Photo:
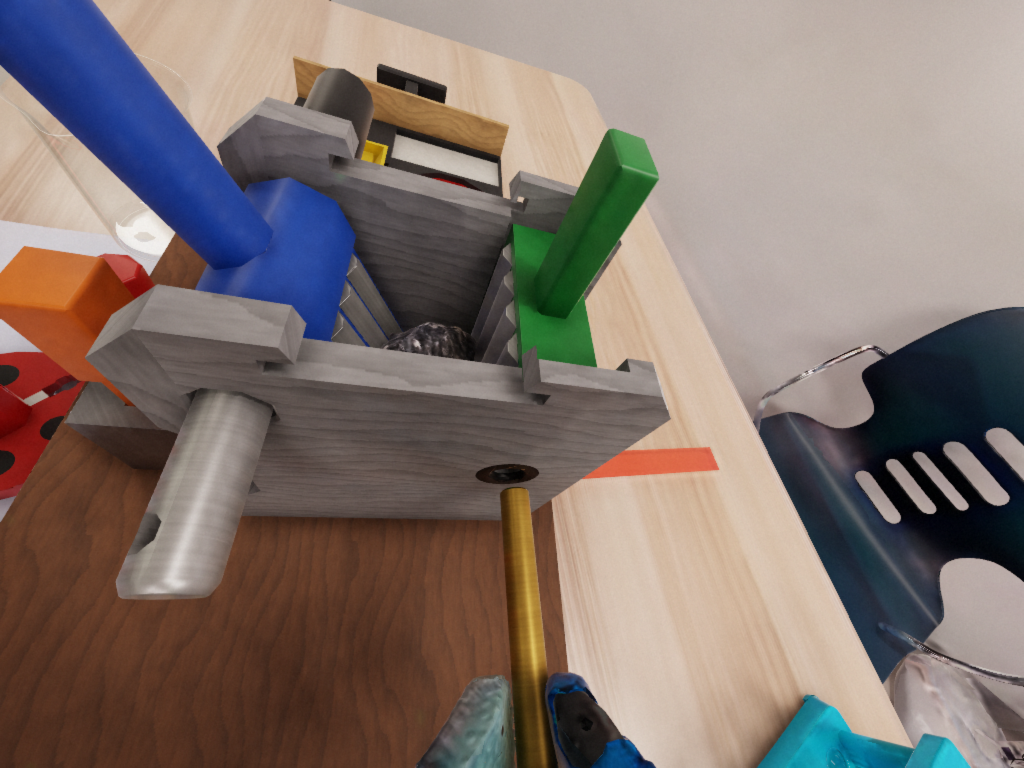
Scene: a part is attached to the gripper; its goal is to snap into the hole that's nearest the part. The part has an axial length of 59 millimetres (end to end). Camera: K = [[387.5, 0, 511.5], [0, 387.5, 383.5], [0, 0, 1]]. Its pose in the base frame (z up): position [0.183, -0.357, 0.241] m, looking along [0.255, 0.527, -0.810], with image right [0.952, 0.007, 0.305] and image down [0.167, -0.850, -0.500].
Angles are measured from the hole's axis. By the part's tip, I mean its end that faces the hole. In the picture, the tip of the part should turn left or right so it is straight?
right

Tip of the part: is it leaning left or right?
Left.

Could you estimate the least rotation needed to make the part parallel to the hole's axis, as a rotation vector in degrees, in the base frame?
[4, 0, -2]

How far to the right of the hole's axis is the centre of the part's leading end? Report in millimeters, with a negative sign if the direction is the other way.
1.7

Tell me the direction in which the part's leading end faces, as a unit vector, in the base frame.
[-0.07, 1.00, -0.07]

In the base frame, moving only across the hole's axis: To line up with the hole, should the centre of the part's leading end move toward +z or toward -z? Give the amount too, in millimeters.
-z, 0.2 mm

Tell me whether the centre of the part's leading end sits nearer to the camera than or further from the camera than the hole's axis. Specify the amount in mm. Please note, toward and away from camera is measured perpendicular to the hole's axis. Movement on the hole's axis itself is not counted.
Further, 0.4 mm

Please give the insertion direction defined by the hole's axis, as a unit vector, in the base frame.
[-0.04, 1.00, 0.01]

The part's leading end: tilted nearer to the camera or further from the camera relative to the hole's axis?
Further
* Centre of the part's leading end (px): (514, 491)
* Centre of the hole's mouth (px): (507, 474)
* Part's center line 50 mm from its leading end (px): (534, 729)
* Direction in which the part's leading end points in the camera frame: [-0.08, -0.82, 0.56]
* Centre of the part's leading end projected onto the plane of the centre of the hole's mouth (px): (513, 474)
